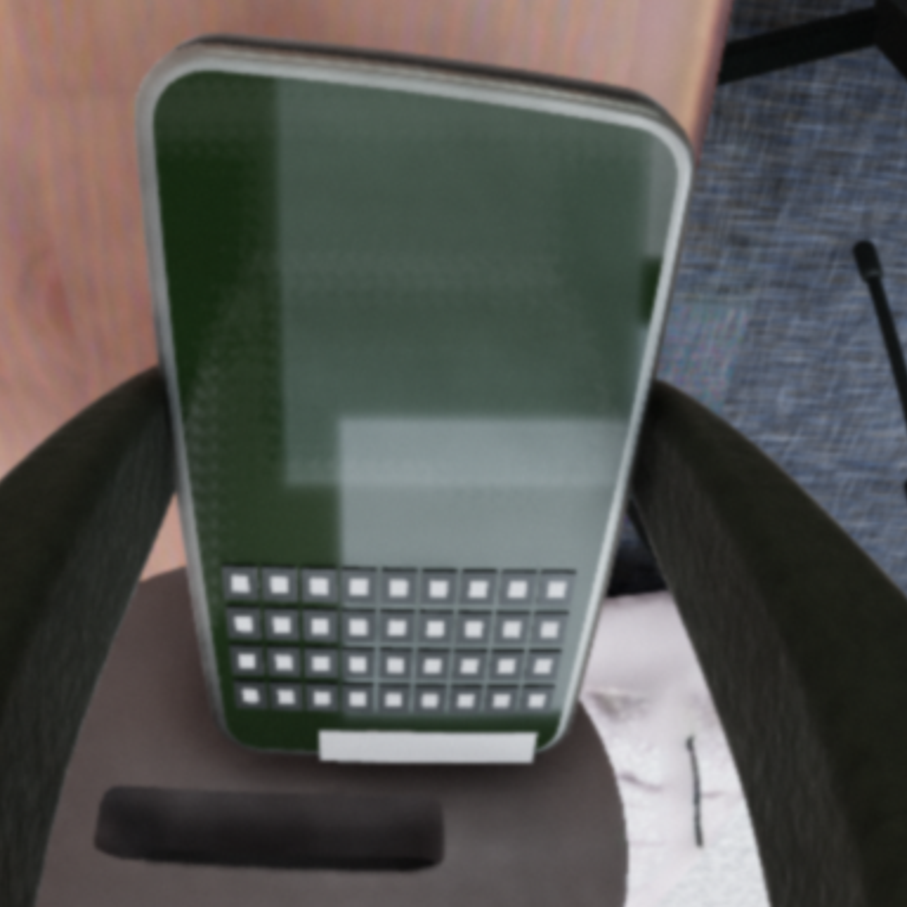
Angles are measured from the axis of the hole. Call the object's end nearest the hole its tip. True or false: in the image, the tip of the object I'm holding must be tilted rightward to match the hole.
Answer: True
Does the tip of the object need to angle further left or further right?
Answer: Further right
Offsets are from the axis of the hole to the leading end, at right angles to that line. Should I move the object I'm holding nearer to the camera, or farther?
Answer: I should move it nearer.
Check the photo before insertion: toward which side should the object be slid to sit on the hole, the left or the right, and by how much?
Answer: The left, 22.9 mm
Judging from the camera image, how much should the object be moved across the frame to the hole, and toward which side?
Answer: 22.9 mm toward the left
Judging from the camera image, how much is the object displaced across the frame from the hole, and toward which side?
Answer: 22.9 mm toward the right
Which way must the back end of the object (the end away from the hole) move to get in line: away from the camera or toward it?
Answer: Toward it
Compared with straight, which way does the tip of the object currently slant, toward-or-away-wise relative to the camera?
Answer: Toward the camera
